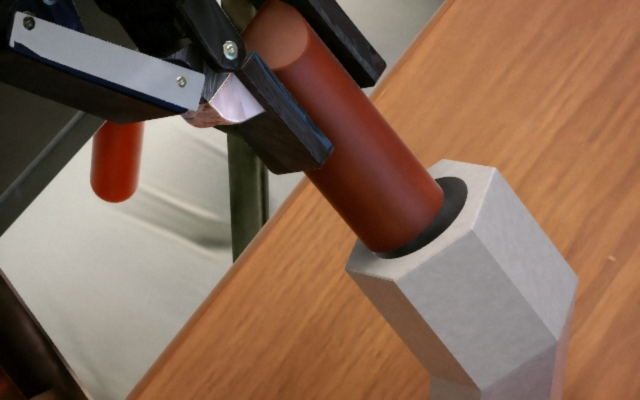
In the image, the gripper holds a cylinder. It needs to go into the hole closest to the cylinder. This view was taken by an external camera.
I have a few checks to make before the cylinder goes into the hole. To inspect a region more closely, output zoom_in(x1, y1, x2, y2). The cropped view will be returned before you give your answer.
zoom_in(210, 0, 600, 390)
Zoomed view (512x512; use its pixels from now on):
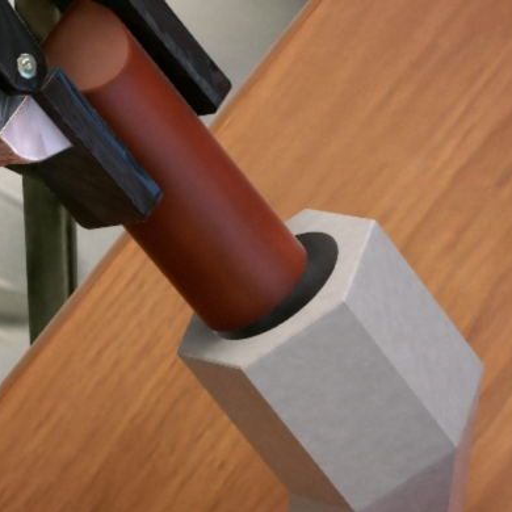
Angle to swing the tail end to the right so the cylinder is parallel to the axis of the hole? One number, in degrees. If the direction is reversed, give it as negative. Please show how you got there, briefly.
Leading end at [255, 287]
50 mm back along its center line: [119, 122]
If it were straight, that would be at [124, 119]
The difference has a component of 5.6 px to the left
At about 4.79 px/mm, that's 5.6 / 4.79 = 1.2 mm
Its tail end leans asin(1.2 / 50) = 1° that way, so its leading end points to the right
So: +1
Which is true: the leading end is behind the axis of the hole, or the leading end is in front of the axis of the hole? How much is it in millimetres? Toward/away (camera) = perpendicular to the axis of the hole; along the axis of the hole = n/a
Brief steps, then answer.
Leading end at [255, 287], hole at [274, 285]
Gap along the axis ≈ 0.8 mm
Pushed straight in, it lands at [257, 289]
Its miss has a component of 6.5 px away from the viewer
Scale that way ≈ 2.13 px/mm
Offset = 6.5 / 2.13 = 3.1 mm
So: Behind, 3.1 mm
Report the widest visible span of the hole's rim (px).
152 px
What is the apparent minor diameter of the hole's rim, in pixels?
70 px
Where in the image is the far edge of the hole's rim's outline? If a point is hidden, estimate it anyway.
[252, 258]
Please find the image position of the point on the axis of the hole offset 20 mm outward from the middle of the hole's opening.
[222, 219]
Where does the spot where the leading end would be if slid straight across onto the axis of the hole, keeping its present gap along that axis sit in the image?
[272, 282]
